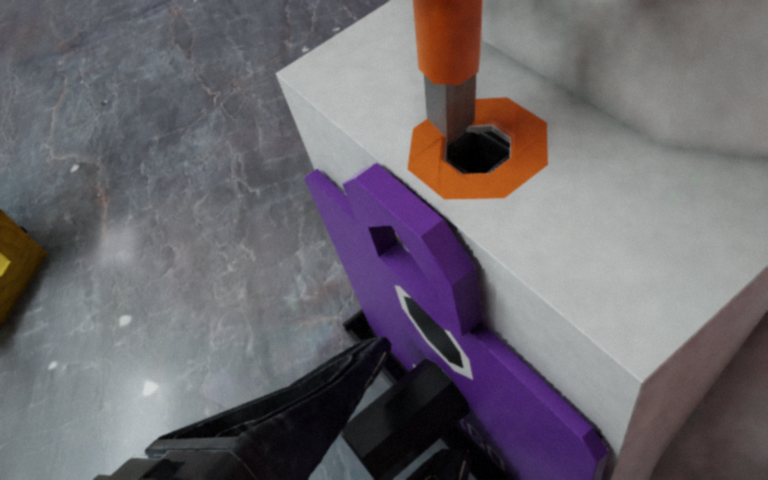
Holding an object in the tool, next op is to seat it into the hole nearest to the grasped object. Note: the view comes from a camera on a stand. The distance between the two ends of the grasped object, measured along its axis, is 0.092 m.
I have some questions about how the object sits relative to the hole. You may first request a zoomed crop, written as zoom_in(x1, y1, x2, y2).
zoom_in(340, 20, 540, 220)
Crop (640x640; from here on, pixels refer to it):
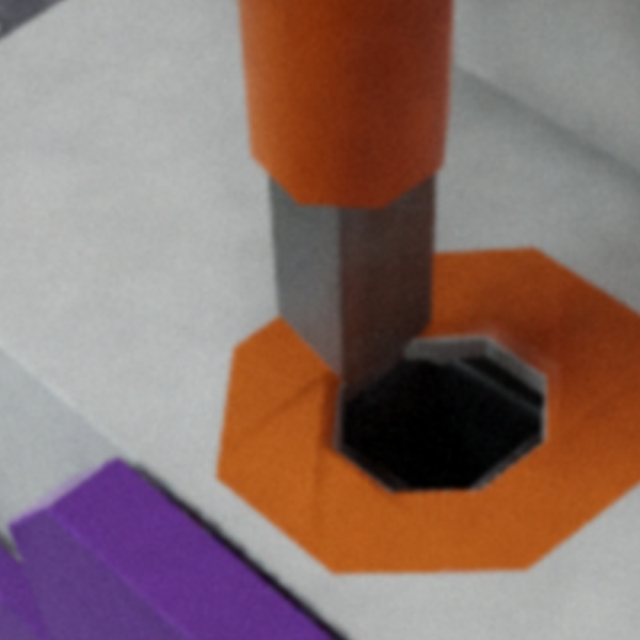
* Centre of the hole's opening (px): (439, 402)
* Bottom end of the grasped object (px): (354, 341)
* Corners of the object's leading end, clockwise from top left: (288, 336), (362, 287), (421, 346), (347, 396)
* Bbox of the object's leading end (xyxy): [288, 287, 421, 396]
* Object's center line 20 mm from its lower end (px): (351, 155)
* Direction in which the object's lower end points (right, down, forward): [0.10, 0.44, 0.89]
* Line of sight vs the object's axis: 36°
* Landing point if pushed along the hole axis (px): (362, 391)
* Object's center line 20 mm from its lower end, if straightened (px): (322, 120)
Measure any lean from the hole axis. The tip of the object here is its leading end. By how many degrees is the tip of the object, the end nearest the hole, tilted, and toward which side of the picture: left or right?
4° to the left
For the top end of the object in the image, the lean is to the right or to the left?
right
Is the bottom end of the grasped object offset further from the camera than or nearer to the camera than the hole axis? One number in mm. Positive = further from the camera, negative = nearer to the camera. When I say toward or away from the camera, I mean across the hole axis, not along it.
+2.2
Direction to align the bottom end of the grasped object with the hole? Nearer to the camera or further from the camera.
Nearer
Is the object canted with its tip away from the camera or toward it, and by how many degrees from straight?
Tip away from the camera, 10°
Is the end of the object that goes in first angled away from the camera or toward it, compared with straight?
away
